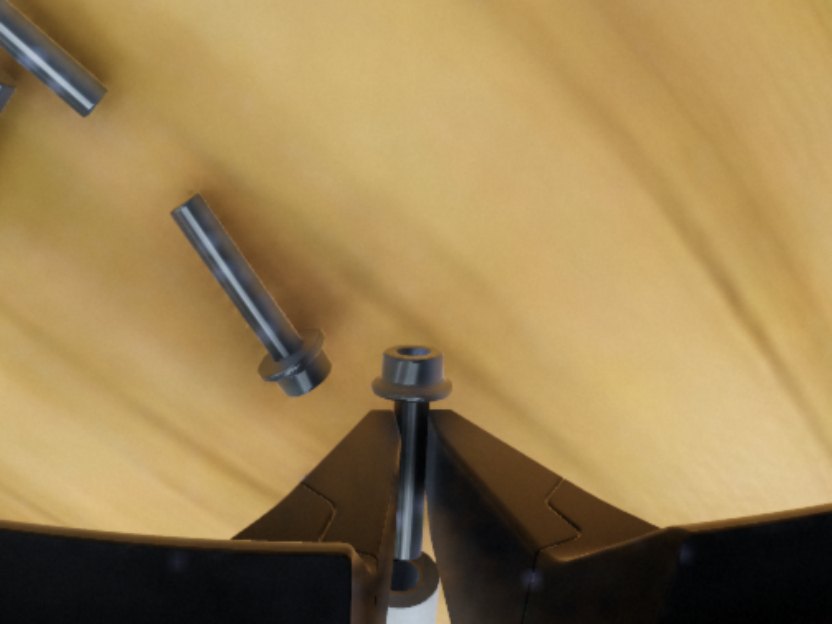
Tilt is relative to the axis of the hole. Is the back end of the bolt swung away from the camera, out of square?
Yes

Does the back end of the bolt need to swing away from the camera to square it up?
No

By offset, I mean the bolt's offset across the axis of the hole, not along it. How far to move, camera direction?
1.5 mm toward the camera.

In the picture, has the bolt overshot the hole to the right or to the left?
It has overshot to the right.

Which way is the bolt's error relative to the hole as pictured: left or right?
Right
